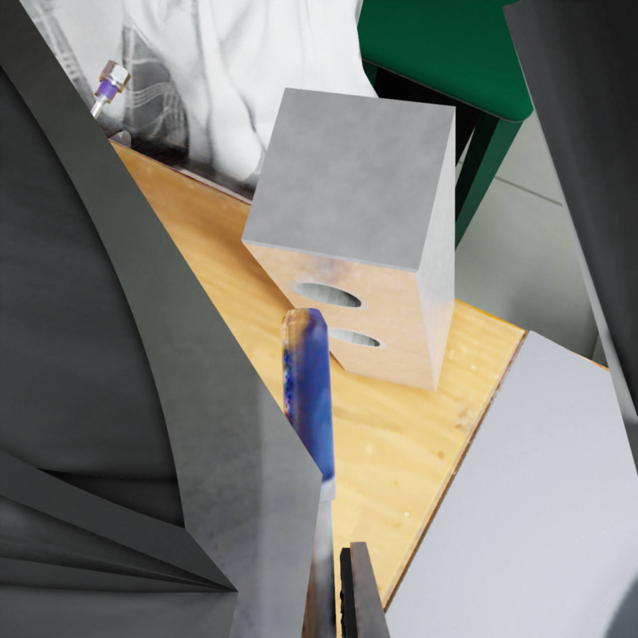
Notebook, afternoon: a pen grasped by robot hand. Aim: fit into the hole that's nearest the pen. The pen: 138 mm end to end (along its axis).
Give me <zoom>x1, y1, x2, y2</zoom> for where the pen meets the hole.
<zoom>130, 190, 430, 490</zoom>
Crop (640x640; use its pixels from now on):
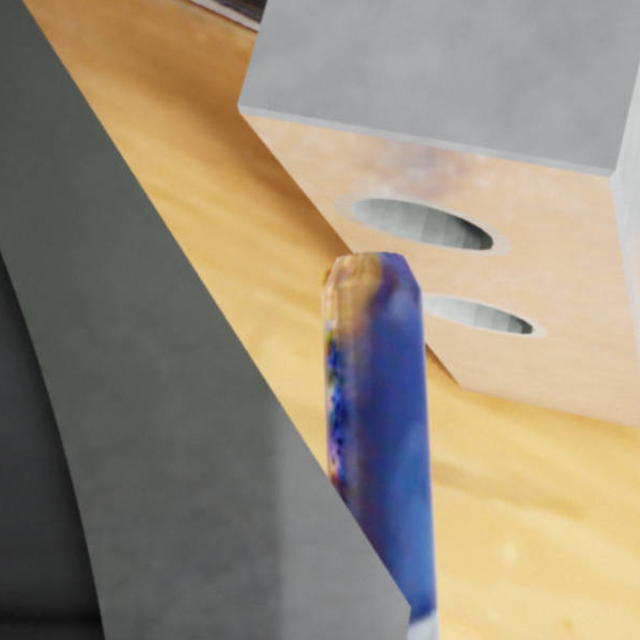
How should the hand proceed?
Tilt the pen's rear end 16.5 deg to the left and 4.8 deg nearer to the camera, pivoting on its leading end. Move the pen 5.1 mm to the right. Then guide it straight in.
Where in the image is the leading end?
[370, 256]
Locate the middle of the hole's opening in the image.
[422, 225]
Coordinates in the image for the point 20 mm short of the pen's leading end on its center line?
[376, 426]
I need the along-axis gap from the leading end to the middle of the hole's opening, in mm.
5.1 mm
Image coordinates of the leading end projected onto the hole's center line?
[412, 266]
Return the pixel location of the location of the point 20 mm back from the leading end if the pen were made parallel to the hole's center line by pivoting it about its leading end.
[328, 420]
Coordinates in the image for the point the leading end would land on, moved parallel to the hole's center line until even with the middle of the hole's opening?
[381, 216]
